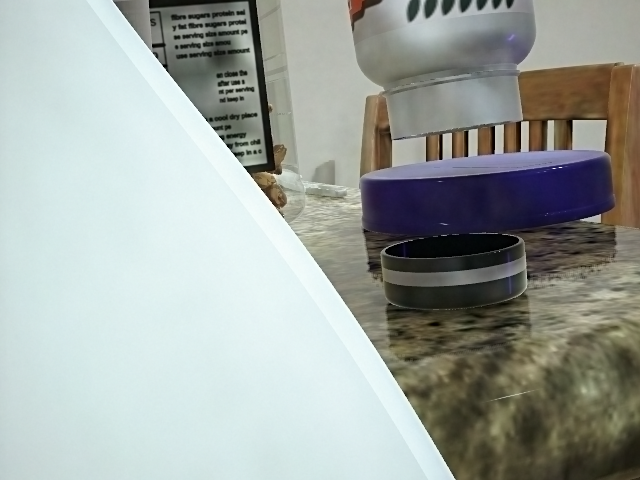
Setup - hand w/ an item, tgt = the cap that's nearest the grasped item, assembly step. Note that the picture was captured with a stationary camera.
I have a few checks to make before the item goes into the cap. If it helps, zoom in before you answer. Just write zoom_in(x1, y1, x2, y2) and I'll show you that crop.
zoom_in(250, 0, 640, 390)
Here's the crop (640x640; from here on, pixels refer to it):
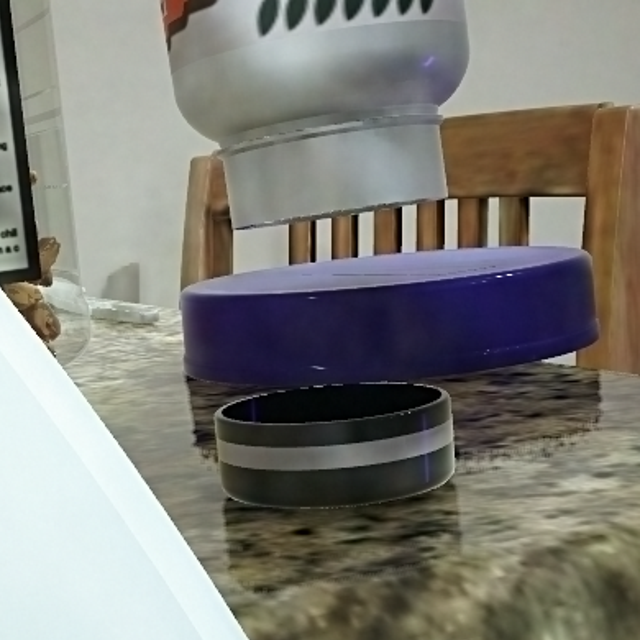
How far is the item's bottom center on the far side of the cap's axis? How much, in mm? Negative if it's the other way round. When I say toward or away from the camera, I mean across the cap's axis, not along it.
+7.3
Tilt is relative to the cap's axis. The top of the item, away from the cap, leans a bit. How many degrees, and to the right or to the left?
3° to the left
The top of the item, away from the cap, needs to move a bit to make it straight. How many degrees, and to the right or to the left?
3° to the right
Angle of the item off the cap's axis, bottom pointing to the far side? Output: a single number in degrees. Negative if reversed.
-4
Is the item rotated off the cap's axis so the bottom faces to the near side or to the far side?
near side
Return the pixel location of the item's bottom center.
(339, 213)
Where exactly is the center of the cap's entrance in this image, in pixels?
(330, 402)
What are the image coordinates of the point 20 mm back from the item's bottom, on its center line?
(323, 97)
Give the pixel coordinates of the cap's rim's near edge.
(331, 421)
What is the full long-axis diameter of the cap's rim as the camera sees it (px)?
222
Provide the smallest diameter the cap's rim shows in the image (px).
36
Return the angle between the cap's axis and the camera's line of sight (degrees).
81
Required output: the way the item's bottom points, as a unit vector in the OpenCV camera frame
[0.15, 0.99, 0.07]
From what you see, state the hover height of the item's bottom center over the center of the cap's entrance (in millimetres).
31.3
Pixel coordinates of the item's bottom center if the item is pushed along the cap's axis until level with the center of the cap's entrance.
(354, 393)
